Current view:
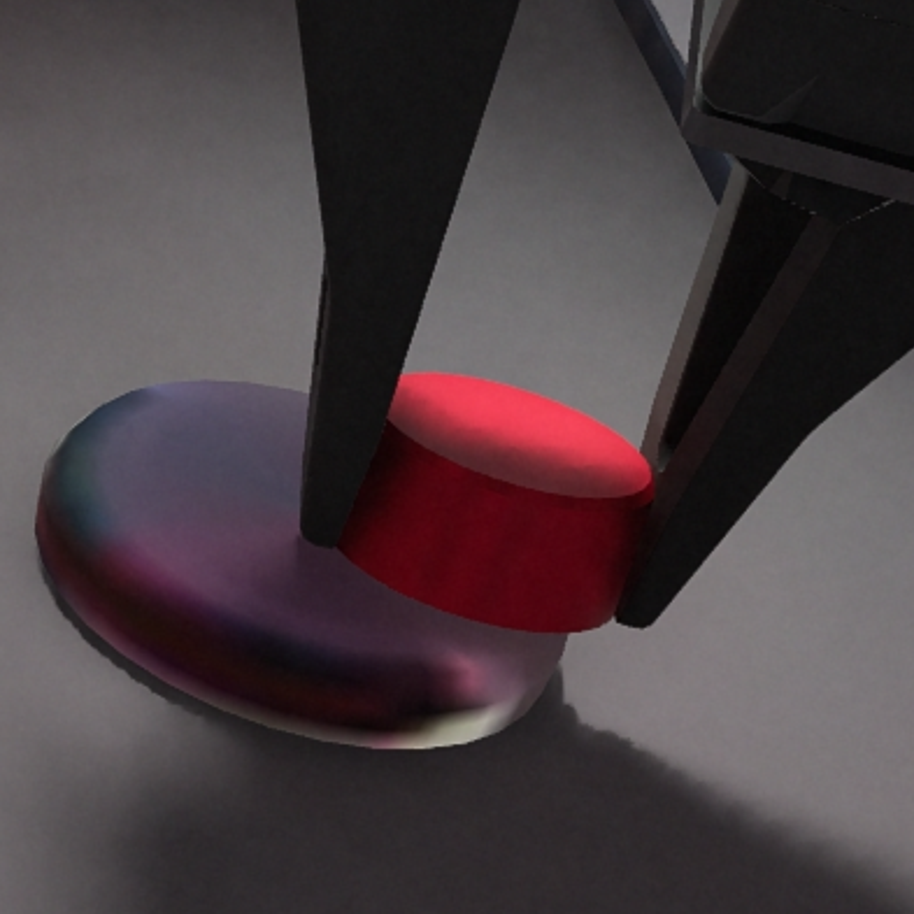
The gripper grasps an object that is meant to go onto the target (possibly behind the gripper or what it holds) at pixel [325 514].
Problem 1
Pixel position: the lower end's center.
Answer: (471, 562)
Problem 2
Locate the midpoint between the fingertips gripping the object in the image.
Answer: (473, 558)
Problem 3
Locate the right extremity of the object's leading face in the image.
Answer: (617, 609)
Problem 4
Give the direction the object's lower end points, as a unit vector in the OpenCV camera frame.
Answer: [-0.29, 0.90, 0.32]
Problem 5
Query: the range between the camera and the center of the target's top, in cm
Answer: 44.8 cm
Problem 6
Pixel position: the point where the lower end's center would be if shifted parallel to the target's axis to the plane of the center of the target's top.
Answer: (458, 596)
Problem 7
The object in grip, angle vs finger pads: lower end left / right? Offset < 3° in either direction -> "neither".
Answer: neither
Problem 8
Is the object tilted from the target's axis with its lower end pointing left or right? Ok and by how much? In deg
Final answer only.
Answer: right, 3°
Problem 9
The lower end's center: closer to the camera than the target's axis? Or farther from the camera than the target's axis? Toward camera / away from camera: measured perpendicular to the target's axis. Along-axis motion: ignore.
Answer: closer
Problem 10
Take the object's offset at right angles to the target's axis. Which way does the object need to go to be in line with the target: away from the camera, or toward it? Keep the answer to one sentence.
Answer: It needs to go away from the camera.
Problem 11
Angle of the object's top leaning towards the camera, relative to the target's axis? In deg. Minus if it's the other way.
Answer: -9
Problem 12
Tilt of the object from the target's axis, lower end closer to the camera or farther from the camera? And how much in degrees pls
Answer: closer, 9°
